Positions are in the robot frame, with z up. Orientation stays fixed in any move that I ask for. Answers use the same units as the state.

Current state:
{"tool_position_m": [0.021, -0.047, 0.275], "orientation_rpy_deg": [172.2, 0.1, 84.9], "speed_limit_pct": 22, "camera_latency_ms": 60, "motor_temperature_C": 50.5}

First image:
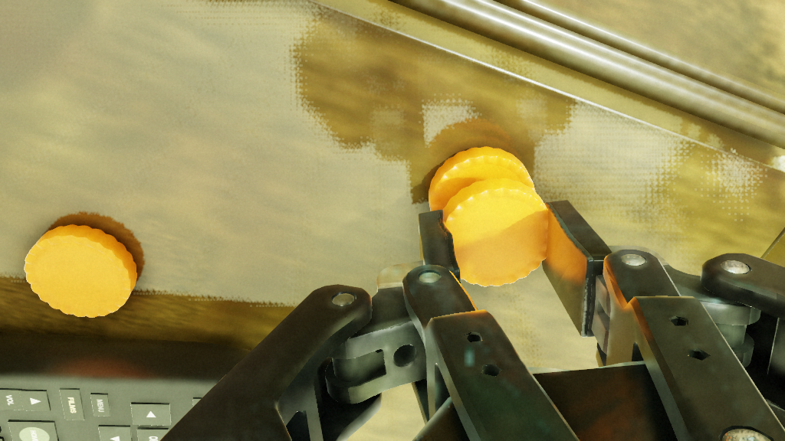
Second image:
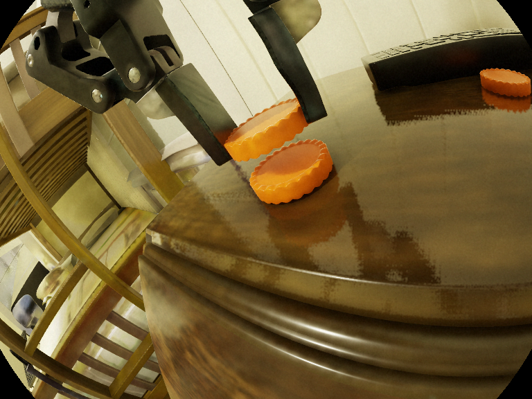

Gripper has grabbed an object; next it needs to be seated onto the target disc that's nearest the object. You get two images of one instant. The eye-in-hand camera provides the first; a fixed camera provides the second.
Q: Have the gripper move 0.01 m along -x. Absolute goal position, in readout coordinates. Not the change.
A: [0.011, -0.047, 0.275]

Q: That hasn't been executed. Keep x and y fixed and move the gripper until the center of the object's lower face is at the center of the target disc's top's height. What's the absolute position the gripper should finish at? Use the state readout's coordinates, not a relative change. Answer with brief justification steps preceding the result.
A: Now at [0.021, -0.047, 0.275]
Move by [0.000, 0.000, -0.011]
x: 0.021 + 0.000 = 0.021
y: -0.047 + 0.000 = -0.047
z: 0.275 - 0.011 = 0.264
=> [0.021, -0.047, 0.264]
